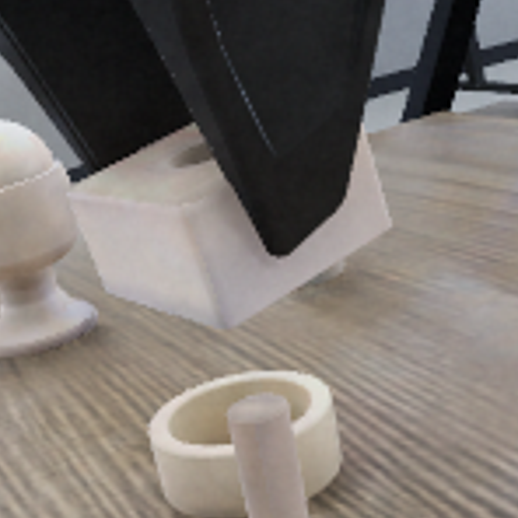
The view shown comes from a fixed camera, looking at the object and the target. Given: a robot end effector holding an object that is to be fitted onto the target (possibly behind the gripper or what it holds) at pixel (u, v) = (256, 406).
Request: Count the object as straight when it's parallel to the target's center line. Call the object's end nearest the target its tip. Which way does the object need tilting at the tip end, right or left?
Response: Left
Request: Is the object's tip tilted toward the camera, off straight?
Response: No.
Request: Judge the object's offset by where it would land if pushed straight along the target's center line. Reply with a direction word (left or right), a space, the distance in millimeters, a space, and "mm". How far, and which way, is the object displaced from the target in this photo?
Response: right 2.4 mm
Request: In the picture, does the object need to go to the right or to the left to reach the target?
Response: It needs to go to the left.
